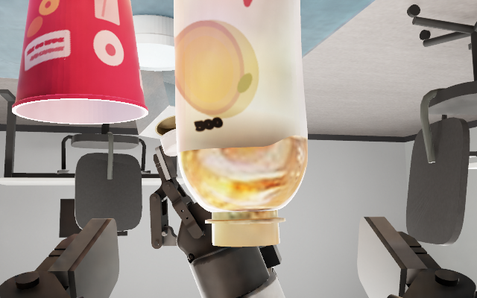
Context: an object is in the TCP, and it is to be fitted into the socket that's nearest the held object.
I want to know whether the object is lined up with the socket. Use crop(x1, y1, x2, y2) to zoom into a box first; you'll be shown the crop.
crop(120, 80, 220, 180)
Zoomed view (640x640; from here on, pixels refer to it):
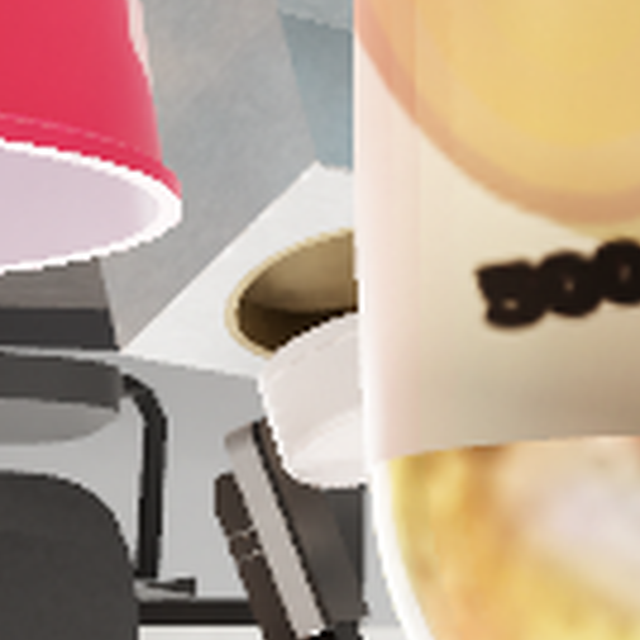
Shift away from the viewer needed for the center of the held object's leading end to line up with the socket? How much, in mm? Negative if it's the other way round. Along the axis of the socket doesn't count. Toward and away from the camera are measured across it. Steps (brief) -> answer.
Leading end at (368, 351), socket at (351, 296)
Gap along the axis ≈ 10.2 mm
Pushed straight in, it lands at (355, 302)
Its miss has a component of 6.8 px away from the viewer
Scale that way ≈ 2.98 px/mm
Offset = 6.8 / 2.98 = 2.3 mm
Answer: -2.3
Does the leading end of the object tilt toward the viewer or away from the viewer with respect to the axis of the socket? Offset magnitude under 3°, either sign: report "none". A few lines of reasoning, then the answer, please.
If it were straight, the object would be seen about 60° from end-on
It's seen about 69° from end-on
Its tail end leans 69 - 60 = 9° away from the viewer, so its leading end points toward the viewer
Answer: Toward
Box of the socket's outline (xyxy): [235, 229, 465, 358]
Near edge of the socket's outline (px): (335, 235)
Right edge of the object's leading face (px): (477, 318)
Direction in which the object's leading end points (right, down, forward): [-0.33, -0.90, 0.29]
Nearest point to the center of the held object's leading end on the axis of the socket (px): (364, 345)
